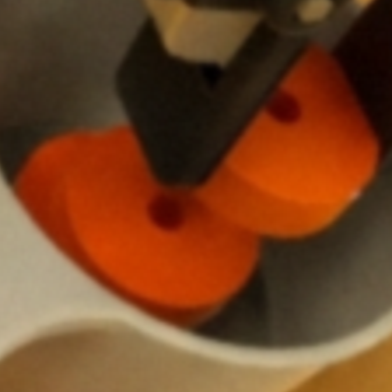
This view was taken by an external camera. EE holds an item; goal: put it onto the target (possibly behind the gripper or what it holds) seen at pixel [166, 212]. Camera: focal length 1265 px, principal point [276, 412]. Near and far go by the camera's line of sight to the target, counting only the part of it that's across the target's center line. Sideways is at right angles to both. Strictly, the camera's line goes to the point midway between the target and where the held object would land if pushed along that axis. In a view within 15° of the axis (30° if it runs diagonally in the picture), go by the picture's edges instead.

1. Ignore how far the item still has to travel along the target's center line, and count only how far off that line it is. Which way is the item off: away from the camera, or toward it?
away
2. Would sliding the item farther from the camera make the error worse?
Yes
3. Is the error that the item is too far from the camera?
Yes
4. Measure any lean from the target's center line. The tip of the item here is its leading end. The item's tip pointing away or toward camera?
toward
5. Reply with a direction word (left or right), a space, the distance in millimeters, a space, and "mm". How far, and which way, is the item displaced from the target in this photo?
right 4.4 mm
